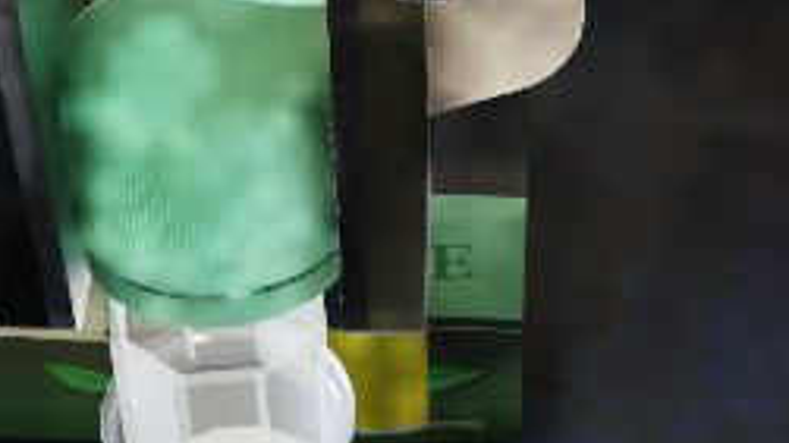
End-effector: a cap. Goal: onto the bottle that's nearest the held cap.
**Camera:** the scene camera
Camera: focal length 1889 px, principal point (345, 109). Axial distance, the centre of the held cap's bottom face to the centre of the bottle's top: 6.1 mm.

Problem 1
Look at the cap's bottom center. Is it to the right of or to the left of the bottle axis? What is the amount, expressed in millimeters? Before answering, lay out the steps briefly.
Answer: Bottom at (222, 231), bottle at (216, 303)
Gap along the axis ≈ 6.1 mm
Pushed straight on, it lands at (227, 279)
Its miss has a component of 12.7 px to the right
Scale that way ≈ 10.99 px/mm
Offset = 12.7 / 10.99 = 1.2 mm
=> right, 1.2 mm
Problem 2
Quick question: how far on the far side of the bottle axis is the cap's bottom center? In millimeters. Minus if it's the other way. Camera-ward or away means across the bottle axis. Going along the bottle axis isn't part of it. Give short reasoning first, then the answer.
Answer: Bottom at (222, 231), bottle at (216, 303)
Gap along the axis ≈ 6.1 mm
Pushed straight on, it lands at (227, 279)
Its miss has a component of 22.1 px further from the camera
Scale that way ≈ 7.85 px/mm
Offset = 22.1 / 7.85 = 2.8 mm
=> 2.8
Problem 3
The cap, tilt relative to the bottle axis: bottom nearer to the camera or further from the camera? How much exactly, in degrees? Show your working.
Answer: If it were straight, the cap would be seen about 46° from end-on
It's seen about 49° from end-on
Its back end leans 49 - 46 = 3° further from the camera, so its bottom points nearer to the camera
=> nearer, 3°
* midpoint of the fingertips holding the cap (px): (226, 257)
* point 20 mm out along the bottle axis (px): (199, 137)
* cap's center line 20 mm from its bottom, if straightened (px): (204, 58)
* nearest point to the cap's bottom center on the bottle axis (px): (211, 255)
